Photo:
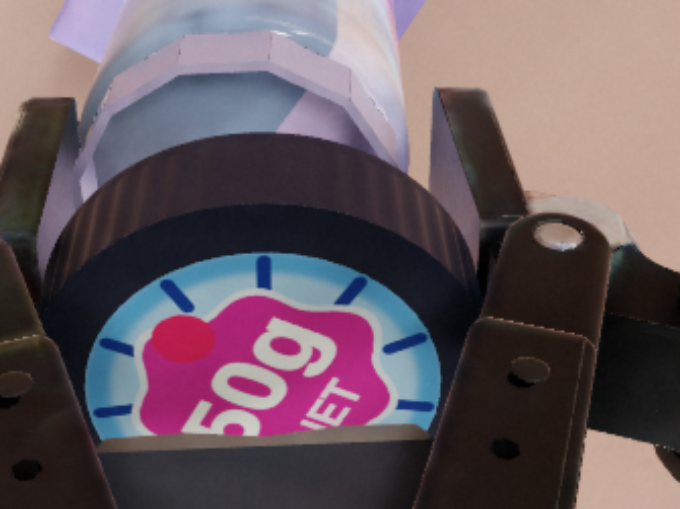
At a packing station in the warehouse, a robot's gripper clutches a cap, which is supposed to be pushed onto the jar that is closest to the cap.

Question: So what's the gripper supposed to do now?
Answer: Tilt the cap's tail end 4° to the left and 4° nearer to the camera, pivoting on its leading end. Move the cap 5 mm to the left and 1 mm further from the camera. Then slide it straight on.
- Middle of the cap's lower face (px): [262, 312]
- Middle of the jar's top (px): [237, 209]
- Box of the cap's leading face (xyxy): [44, 129, 477, 463]
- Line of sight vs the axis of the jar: 32°
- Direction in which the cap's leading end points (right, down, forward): [-0.04, -0.55, 0.83]
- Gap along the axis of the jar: 24 mm
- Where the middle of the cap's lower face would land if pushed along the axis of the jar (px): [271, 209]
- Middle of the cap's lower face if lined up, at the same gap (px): [224, 313]
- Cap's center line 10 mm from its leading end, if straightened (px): [257, 365]
